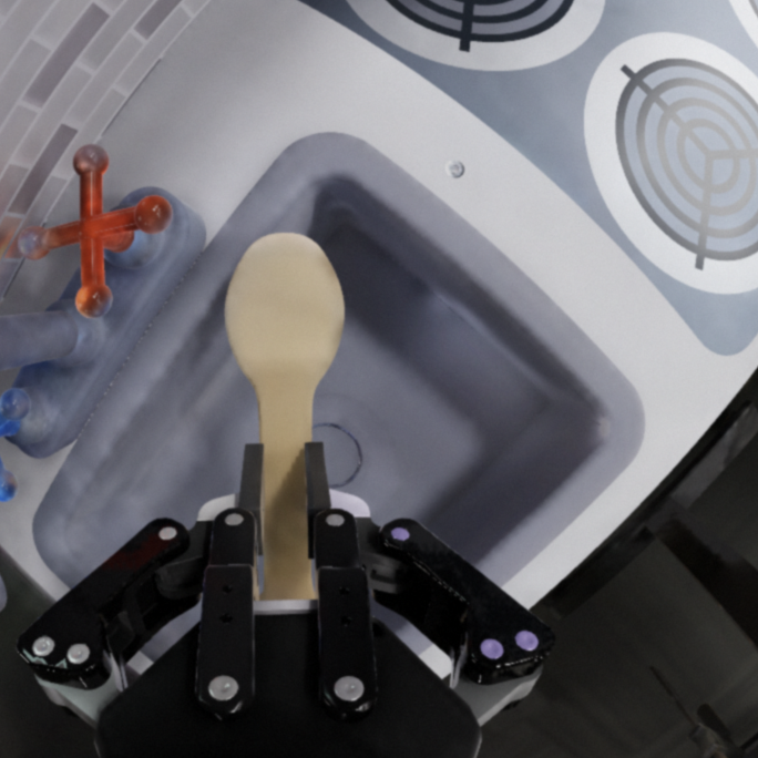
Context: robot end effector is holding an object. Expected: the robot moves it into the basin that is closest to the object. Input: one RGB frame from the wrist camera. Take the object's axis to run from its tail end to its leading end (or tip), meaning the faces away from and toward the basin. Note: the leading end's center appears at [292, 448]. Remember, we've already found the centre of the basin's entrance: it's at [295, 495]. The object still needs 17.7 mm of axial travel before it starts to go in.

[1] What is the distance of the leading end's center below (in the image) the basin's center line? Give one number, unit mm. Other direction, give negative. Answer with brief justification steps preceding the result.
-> Leading end at [292, 448], basin at [295, 495]
Gap along the axis ≈ 17.7 mm
Pushed straight in, it lands at [301, 437]
Its miss has a component of 58.9 px up in the image
Scale that way ≈ 2.35 px/mm
Offset = 58.9 / 2.35 = 25.1 mm
Final answer: -25.1

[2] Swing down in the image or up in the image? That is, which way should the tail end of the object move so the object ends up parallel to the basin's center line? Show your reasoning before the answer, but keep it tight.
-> Leading end at [292, 448]
10 mm back along its center line: [292, 452]
If it were straight, that would be at [286, 455]
The difference has a component of 3.7 px up in the image
At about 2.74 px/mm, that's 3.7 / 2.74 = 1.4 mm
Its tail end leans asin(1.4 / 10) = 8° that way, so its leading end points down in the image
Final answer: down

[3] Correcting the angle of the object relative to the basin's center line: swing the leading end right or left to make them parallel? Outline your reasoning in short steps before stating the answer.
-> Leading end at [292, 448]
10 mm back along its center line: [292, 452]
If it were straight, that would be at [286, 455]
The difference has a component of 5.7 px right
At about 2.78 px/mm, that's 5.7 / 2.78 = 2.1 mm
Its tail end leans asin(2.1 / 10) = 12° that way, so its leading end points left
Final answer: right
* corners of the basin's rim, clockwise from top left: [326, 153], [623, 428], [274, 732], [45, 539]
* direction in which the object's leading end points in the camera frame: [-0.02, -0.12, 0.99]
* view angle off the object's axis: 7°
